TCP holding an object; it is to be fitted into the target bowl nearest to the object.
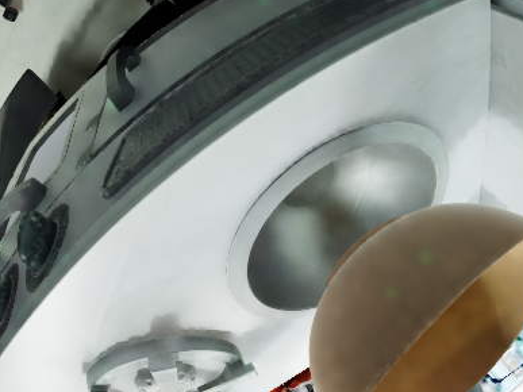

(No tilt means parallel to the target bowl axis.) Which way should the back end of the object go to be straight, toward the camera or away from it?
Away from the camera, by 14°.
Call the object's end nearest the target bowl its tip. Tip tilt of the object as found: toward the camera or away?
As found, the tip is tilted 14° away from the camera.
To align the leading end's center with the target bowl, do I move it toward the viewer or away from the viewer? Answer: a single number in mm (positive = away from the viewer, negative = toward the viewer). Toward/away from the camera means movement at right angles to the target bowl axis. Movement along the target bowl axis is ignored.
27
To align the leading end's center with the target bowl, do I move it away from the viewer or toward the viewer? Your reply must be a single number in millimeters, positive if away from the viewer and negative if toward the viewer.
27
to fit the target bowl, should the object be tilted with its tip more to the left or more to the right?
right
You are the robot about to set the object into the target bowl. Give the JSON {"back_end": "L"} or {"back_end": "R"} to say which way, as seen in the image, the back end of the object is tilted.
{"back_end": "R"}
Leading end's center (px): (386,281)
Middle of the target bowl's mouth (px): (353,240)
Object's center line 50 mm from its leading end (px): (458,348)
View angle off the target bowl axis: 60°
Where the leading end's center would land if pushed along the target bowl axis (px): (338,222)
